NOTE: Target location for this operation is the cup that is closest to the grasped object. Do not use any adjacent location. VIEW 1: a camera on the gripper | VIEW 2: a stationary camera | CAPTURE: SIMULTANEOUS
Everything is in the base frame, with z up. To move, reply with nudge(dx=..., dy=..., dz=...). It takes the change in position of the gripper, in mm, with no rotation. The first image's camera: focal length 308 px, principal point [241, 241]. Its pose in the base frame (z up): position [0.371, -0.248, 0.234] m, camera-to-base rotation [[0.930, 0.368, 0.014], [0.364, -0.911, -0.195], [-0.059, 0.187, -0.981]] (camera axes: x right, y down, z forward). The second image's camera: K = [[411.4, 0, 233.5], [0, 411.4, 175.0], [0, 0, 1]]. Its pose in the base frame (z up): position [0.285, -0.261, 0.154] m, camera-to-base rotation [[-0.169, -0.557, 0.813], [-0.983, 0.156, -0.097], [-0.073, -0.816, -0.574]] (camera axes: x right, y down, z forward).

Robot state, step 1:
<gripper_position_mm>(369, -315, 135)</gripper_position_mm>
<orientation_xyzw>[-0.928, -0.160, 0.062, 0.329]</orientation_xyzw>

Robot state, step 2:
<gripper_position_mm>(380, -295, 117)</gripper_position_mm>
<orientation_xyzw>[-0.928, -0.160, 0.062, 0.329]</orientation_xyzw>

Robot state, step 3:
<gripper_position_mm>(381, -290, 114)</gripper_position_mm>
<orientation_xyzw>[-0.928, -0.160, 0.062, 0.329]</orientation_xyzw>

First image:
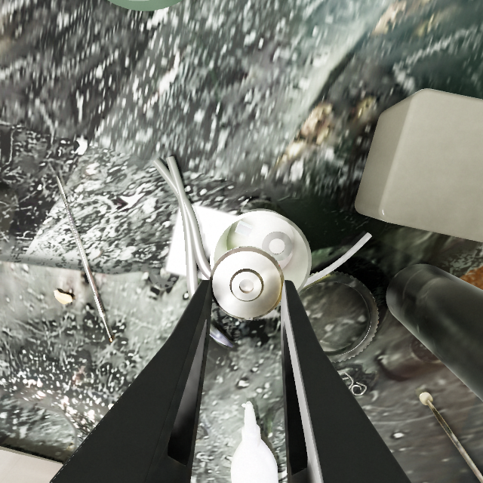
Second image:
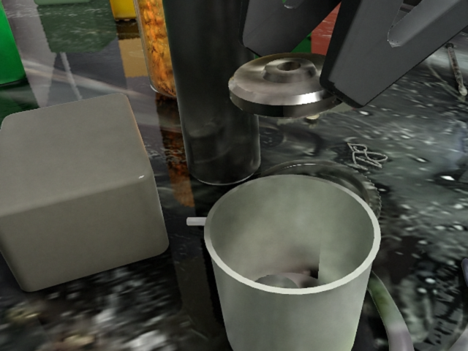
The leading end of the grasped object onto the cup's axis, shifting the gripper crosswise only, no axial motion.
nudge(dx=7, dy=-2, dz=0)

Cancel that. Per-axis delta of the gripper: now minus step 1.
(12, 25, -21)

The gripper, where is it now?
(381, -290, 114)

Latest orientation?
[-0.928, -0.160, 0.062, 0.329]
